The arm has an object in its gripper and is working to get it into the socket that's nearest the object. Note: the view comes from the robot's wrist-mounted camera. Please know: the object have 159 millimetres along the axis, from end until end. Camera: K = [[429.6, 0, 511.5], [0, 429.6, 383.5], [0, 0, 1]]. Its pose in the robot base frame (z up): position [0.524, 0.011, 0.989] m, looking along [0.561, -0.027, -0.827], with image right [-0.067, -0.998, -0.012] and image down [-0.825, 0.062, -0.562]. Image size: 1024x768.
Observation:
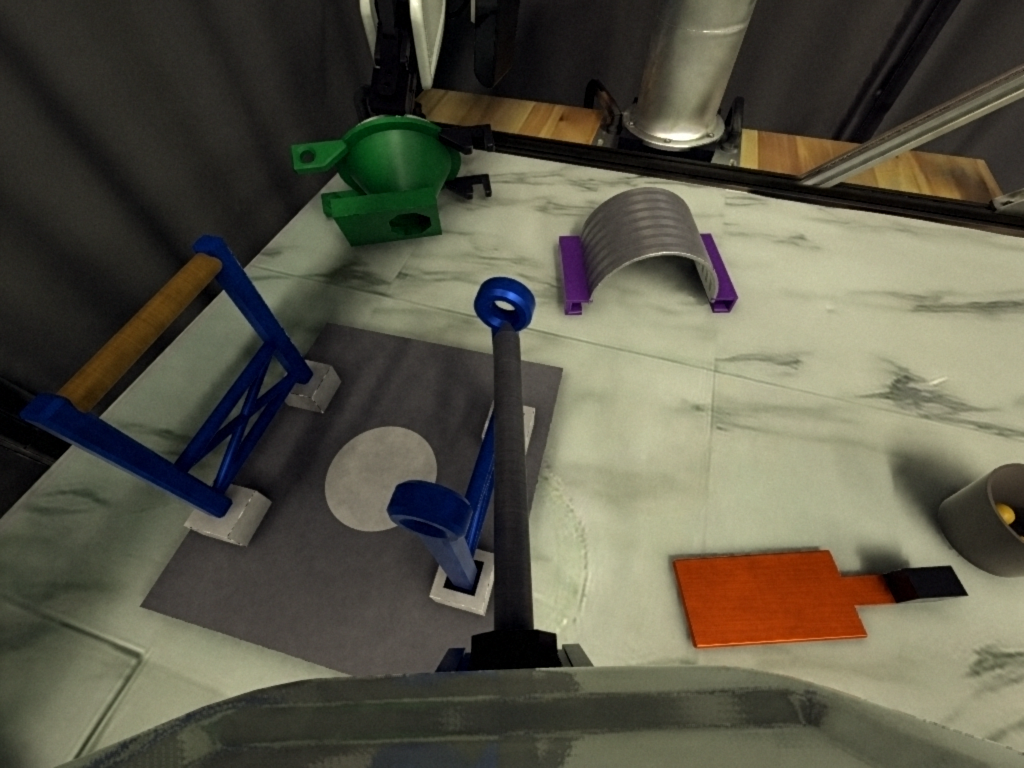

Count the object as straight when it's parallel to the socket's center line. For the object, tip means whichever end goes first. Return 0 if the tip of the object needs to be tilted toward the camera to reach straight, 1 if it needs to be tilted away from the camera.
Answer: 0
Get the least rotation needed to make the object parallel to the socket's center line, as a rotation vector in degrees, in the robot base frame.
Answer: [0, -1, -16]
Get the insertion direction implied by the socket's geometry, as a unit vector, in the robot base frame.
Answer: [0.95, -0.31, 0.00]
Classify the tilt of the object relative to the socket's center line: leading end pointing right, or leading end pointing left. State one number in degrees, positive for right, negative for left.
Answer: -15
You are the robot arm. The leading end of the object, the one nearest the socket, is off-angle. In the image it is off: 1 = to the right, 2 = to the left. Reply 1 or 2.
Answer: 2
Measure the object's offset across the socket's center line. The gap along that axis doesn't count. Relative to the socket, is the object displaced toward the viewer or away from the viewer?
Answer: Away from the viewer
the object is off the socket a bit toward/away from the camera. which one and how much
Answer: away, 3.4 mm
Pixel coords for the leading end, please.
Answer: (506, 324)
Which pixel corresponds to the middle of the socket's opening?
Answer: (501, 314)
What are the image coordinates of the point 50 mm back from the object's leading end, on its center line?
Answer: (508, 416)
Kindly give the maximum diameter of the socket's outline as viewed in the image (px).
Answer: 36 px
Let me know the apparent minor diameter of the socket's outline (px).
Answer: 23 px
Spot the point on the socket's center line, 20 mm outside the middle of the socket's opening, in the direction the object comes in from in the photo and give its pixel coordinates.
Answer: (489, 347)
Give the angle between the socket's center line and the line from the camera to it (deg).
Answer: 49°
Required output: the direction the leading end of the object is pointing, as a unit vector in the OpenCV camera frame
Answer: [-0.03, -0.81, 0.58]
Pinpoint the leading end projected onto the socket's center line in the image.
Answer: (500, 317)
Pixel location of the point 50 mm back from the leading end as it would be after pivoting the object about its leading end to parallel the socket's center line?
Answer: (475, 415)
